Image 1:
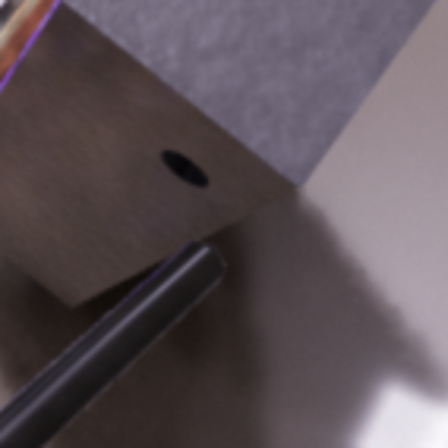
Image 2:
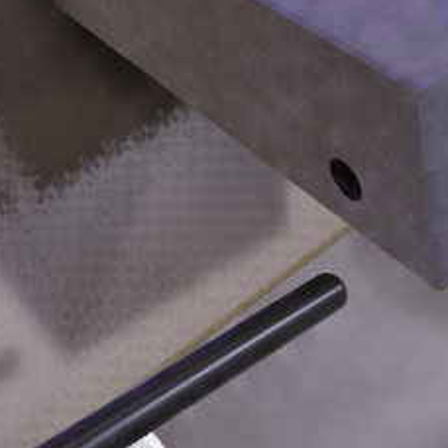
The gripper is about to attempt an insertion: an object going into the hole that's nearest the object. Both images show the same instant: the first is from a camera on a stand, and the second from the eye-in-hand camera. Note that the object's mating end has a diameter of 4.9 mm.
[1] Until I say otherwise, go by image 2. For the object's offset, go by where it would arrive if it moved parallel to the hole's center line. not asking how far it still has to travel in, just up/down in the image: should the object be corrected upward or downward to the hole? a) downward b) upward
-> b
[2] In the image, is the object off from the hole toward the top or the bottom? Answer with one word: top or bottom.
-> bottom
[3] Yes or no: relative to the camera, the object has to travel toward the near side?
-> No
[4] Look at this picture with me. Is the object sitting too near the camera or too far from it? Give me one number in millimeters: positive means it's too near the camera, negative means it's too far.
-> +0.8 mm
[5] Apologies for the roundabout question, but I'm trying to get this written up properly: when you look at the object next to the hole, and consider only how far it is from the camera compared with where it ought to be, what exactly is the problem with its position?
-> It's too close to the camera
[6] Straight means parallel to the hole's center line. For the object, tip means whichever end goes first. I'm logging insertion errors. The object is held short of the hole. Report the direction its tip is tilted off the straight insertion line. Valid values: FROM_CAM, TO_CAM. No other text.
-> FROM_CAM
